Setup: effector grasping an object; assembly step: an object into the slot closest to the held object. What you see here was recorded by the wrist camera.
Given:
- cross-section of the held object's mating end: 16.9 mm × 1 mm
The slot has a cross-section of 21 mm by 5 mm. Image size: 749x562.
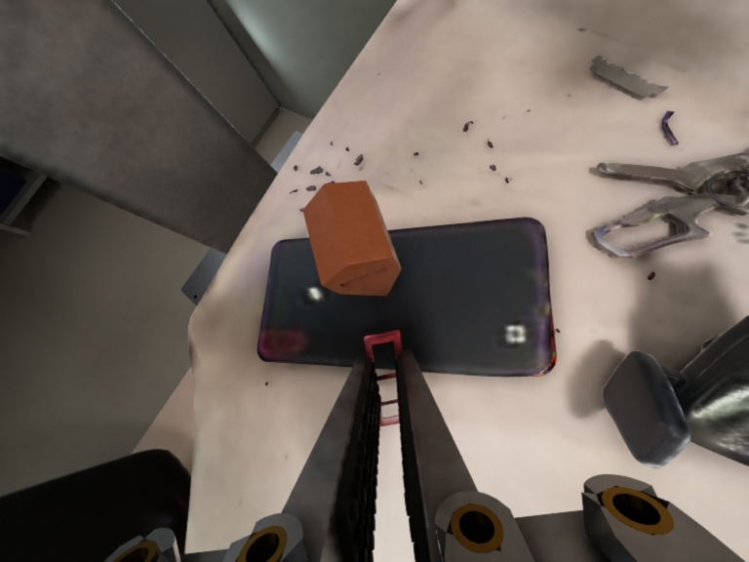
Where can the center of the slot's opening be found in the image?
(363, 277)

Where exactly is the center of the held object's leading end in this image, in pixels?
(381, 332)

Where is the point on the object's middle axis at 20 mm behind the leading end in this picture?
(389, 378)

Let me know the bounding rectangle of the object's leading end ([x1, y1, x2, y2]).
[363, 329, 399, 336]

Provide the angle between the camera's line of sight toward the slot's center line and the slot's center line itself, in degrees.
70

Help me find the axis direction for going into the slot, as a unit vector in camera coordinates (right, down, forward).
[-0.29, -0.90, 0.32]

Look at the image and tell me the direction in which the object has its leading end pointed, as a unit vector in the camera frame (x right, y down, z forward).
[-0.18, -0.98, 0.09]

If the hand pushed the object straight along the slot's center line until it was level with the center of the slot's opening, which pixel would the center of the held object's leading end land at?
(367, 286)

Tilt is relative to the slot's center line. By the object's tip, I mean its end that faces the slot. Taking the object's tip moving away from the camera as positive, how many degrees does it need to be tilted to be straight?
14°

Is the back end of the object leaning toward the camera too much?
No

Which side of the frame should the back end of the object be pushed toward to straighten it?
Right

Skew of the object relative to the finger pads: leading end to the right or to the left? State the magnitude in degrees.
1° left

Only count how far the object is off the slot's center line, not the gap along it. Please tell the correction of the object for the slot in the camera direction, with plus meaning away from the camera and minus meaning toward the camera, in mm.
-12.9 mm

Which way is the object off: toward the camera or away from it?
Away from the camera, 12.9 mm.
